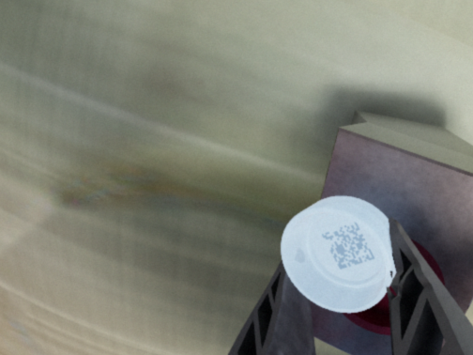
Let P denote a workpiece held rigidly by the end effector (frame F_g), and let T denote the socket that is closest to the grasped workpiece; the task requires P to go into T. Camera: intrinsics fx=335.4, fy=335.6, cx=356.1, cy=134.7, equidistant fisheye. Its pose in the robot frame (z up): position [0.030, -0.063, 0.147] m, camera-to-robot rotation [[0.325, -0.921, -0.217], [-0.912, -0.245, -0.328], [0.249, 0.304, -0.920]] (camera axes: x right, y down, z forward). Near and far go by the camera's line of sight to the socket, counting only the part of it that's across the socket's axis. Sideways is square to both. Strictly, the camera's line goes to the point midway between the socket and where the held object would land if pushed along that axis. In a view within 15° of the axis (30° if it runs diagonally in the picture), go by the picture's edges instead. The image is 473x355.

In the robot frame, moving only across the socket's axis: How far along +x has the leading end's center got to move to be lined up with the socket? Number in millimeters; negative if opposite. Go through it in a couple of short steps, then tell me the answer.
Move right ≈ 16.7 mm, along [-0.18, -0.78, 0.60]
Move farther from the camera ≈ 14.7 mm, along [-0.98, 0.15, -0.11]
x: 16.7 × -0.18 + 14.7 × -0.98 = -17.4 mm
Answer: -17.4
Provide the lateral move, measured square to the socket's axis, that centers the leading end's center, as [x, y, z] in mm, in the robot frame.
[-17.5, -10.9, 8.3]
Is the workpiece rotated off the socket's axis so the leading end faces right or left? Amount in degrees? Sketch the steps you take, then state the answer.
Leading end at [349, 245]
10 mm back along its center line: [335, 260]
If it were straight, that would be at [335, 259]
The difference has a component of 0.7 px right
At about 3.64 px/mm, that's 0.7 / 3.64 = 0.2 mm
Its tail end leans asin(0.2 / 10) = 1° that way, so its leading end points left
Answer: left, 1°
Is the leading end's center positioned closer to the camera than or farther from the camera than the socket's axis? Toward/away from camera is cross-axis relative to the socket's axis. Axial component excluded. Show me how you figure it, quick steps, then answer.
Leading end at [349, 245], socket at [382, 286]
Gap along the axis ≈ 13.6 mm
Pushed straight in, it lands at [364, 229]
Its miss has a component of 36.2 px closer to the camera
Scale that way ≈ 2.47 px/mm
Offset = 36.2 / 2.47 = 14.7 mm
Answer: closer
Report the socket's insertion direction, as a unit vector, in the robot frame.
[0.00, -0.61, -0.79]
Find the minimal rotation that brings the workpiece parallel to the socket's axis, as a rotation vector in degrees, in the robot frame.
[-1, 1, 0]
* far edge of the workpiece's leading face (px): [325, 279]
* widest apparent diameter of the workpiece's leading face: 106 px
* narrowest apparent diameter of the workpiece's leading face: 89 px
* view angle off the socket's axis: 35°
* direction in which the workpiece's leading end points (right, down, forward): [0.35, -0.11, 0.93]
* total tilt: 1°
